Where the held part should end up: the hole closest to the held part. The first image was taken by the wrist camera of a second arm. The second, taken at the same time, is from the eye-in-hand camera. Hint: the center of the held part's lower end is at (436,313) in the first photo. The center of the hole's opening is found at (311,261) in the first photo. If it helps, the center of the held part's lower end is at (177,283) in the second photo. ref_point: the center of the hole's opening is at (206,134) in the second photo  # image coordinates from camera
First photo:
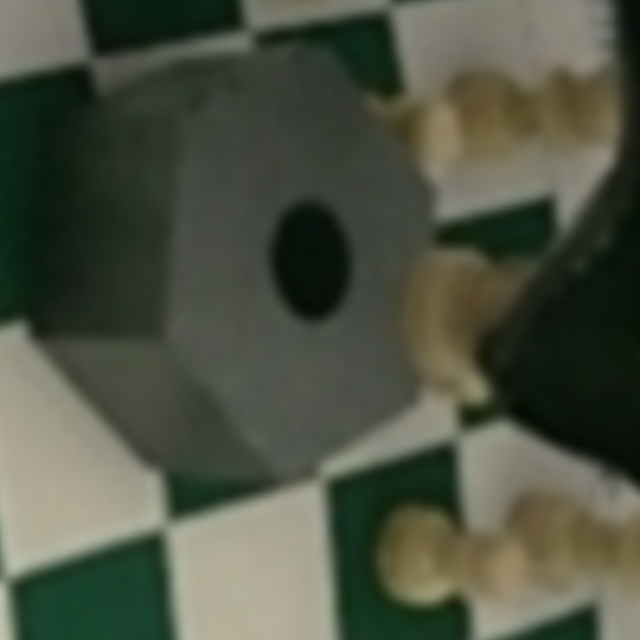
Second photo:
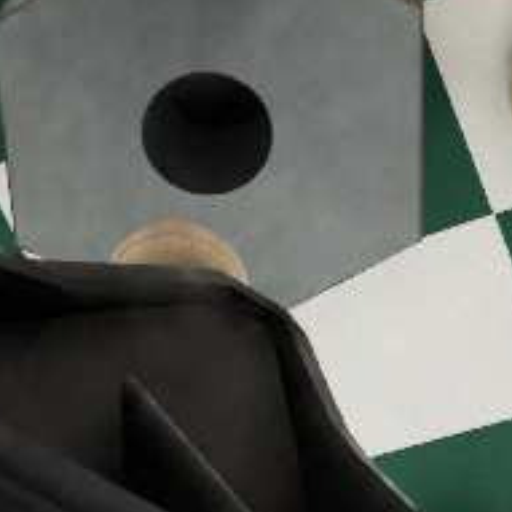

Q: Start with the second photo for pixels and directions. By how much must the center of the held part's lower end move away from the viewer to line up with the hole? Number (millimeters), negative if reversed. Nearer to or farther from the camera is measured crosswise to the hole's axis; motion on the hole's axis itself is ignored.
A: -7.6
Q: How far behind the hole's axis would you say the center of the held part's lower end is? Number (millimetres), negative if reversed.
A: +7.6
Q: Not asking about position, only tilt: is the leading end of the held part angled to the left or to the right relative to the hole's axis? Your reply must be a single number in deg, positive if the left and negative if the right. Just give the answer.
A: -0.1
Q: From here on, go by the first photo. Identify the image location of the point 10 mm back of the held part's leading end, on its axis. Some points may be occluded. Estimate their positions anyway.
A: (485,316)
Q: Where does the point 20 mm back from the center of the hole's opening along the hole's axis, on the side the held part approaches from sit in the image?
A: (401,261)
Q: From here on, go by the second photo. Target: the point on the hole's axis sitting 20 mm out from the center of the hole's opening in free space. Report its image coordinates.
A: (193,194)
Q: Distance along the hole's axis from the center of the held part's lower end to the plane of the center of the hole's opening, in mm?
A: 29.7 mm
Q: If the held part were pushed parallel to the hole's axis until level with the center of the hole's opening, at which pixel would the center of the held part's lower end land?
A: (198,185)
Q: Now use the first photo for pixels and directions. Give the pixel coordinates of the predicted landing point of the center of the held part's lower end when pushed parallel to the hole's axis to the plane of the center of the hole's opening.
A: (301,310)
